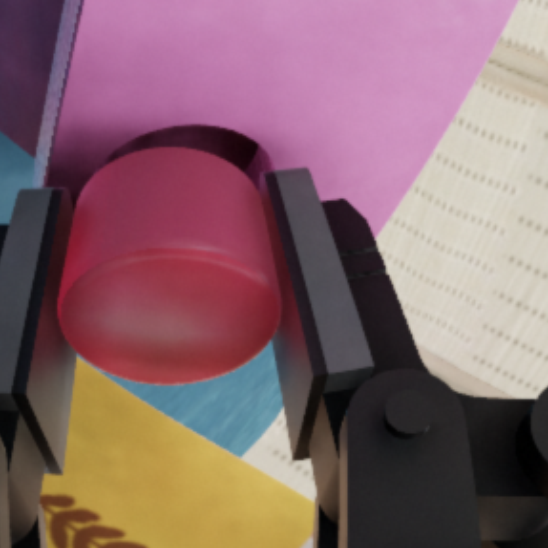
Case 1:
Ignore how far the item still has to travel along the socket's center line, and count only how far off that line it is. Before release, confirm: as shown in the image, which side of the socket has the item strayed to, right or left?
Left
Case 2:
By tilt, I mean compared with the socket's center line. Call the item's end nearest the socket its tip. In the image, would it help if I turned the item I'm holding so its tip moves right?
No
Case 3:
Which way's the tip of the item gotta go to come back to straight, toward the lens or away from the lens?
Toward
